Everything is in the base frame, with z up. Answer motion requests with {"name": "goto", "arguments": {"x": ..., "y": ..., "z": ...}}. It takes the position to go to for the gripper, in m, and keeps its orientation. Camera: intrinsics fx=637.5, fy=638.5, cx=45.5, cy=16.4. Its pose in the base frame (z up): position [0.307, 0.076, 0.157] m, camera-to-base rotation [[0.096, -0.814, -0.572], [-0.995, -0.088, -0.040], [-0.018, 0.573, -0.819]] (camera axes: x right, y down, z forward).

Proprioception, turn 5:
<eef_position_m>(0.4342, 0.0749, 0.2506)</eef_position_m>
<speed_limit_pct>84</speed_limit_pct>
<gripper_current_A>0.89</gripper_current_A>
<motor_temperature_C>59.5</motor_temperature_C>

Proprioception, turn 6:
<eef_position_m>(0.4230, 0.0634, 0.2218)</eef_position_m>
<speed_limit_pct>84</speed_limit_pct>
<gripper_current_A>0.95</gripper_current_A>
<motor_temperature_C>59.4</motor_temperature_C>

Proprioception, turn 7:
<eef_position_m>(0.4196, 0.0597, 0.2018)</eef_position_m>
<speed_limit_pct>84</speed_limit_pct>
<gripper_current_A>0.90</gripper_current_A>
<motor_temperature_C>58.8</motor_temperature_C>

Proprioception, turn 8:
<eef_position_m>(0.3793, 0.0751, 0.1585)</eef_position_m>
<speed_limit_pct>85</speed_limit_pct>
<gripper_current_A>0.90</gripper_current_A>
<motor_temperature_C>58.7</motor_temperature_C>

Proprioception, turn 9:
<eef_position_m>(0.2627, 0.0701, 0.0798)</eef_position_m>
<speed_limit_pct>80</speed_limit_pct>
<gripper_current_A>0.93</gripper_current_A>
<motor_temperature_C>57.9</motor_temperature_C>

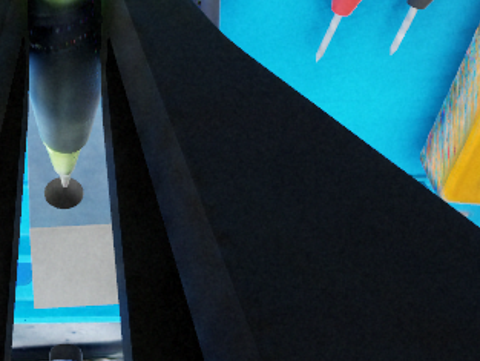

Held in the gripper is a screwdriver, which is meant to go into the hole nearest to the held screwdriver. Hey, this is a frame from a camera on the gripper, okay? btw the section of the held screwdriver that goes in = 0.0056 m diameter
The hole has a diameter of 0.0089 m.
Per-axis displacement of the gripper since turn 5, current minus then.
(-0.1715, -0.0048, -0.1708)

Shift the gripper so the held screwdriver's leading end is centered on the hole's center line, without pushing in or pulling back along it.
{"name": "goto", "arguments": {"x": 0.2627, "y": 0.0704, "z": 0.0794}}
